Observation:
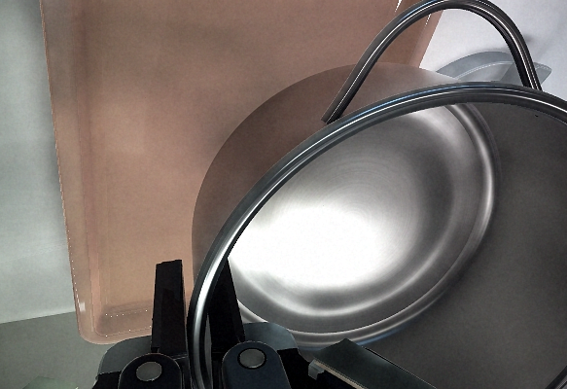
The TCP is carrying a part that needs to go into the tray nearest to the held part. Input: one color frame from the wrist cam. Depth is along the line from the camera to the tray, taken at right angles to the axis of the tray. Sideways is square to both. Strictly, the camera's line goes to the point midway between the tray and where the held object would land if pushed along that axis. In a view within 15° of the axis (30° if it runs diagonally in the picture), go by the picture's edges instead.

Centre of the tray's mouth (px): (244, 180)
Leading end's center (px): (350, 221)
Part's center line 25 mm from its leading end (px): (378, 259)
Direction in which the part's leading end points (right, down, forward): [-0.19, -0.42, 0.89]
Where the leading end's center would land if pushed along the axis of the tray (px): (285, 133)
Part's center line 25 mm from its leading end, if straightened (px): (390, 275)

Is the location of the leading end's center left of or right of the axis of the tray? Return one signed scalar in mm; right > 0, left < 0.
+26

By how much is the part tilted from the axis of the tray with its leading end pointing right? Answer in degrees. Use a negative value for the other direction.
+2

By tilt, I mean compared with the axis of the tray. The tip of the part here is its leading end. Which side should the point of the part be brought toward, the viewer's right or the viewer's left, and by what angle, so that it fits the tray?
The viewer's left, 2°

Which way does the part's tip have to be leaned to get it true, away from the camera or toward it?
Toward

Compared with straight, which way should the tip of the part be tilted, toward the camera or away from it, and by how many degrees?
Toward the camera, 23°

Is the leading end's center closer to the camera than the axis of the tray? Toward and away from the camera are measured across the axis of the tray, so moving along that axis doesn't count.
Yes
